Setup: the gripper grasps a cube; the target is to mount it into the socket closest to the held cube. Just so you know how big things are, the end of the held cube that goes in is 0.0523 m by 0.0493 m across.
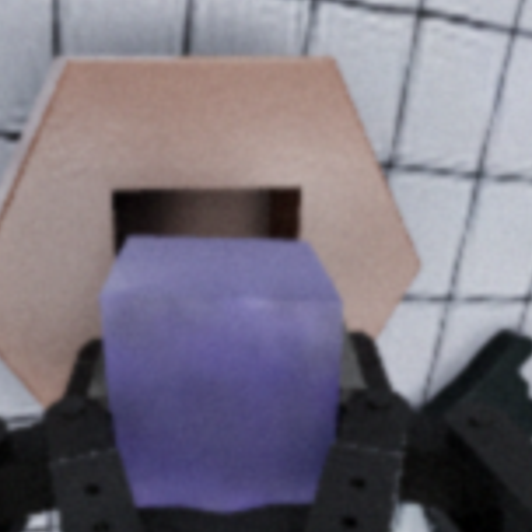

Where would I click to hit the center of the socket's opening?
[209, 286]
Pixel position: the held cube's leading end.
[219, 327]
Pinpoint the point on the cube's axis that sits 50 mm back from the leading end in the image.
[215, 406]
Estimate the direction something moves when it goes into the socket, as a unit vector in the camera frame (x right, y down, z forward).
[-0.27, -0.41, 0.87]
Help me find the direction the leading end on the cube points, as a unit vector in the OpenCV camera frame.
[0.02, -0.41, 0.91]
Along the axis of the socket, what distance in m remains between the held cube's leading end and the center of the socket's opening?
Hard to tell at this size: about 0.007 to 0.029 m. A closer look would settle it.
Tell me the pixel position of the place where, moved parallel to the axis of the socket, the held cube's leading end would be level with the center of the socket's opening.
[207, 311]
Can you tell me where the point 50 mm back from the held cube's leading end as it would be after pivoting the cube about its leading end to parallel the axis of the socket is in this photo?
[283, 407]
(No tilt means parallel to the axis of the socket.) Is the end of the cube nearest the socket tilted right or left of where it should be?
right
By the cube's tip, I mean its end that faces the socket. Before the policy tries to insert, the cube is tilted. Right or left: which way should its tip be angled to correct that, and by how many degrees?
Left, 17 degrees
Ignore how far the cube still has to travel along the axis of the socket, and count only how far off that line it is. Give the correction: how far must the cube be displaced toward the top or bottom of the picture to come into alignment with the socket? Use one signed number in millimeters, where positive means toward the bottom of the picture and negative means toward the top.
-8 mm
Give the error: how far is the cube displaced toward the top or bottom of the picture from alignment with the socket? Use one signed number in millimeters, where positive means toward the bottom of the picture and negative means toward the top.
+8 mm
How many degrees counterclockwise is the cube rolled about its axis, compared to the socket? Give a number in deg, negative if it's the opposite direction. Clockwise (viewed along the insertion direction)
0
